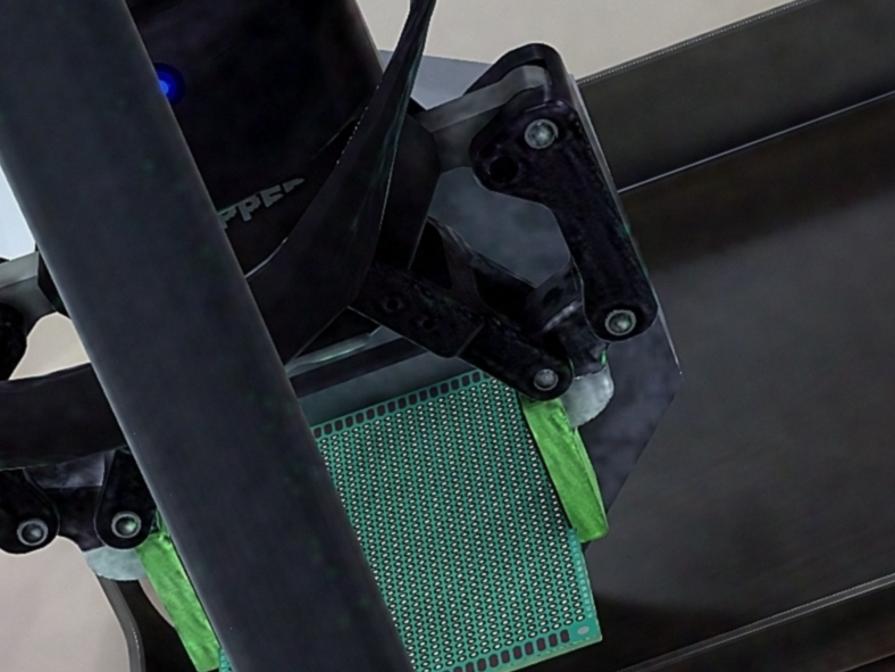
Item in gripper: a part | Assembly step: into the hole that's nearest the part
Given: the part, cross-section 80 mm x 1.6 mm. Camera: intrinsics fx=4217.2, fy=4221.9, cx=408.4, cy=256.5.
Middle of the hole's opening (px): (400, 349)
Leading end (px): (370, 409)
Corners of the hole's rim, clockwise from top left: (220, 402), (572, 275), (580, 297), (229, 423)
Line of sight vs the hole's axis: 29 degrees
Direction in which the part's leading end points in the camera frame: [-0.08, -0.46, 0.89]

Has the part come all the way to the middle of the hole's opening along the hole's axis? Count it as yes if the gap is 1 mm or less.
Yes
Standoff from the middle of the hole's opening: 0.4 mm
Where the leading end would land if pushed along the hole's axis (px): (370, 408)
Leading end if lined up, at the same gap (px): (400, 350)

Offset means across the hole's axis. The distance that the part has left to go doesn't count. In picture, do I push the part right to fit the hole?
Yes

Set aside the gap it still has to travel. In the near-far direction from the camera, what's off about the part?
It's too far from the camera.

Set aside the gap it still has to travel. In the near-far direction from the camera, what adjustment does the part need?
Move it nearer the camera.

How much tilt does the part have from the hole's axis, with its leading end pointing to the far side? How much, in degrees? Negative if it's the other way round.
1

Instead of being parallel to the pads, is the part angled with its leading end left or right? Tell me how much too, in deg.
0 degrees

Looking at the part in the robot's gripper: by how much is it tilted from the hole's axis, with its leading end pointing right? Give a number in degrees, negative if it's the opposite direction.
1

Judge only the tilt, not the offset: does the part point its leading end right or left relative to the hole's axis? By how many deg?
Right, 1 degree
